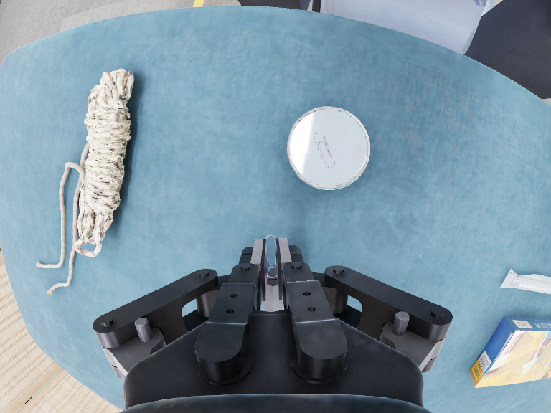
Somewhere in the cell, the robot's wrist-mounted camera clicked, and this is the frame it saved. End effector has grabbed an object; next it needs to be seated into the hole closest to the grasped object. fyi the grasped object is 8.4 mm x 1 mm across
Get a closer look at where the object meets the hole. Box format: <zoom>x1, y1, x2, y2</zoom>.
<zoom>220, 210, 320, 310</zoom>
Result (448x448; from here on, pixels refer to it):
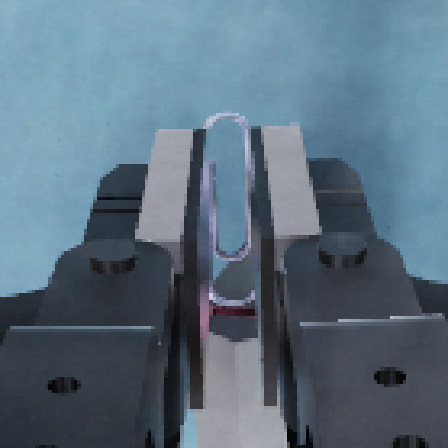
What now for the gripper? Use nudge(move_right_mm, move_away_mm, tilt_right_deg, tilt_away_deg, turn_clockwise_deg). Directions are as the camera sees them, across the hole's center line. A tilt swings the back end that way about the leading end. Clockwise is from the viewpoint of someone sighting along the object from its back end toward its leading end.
nudge(1.7, 0.3, 0, -8, 26)
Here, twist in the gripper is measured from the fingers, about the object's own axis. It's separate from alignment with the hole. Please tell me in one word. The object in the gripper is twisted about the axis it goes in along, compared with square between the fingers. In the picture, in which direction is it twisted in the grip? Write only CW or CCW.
CCW
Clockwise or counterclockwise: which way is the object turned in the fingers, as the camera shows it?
counterclockwise
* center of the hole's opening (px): (246, 312)
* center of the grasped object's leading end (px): (234, 306)
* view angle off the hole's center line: 61 degrees
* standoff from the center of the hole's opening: 1.2 mm
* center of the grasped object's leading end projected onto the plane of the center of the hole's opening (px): (234, 313)
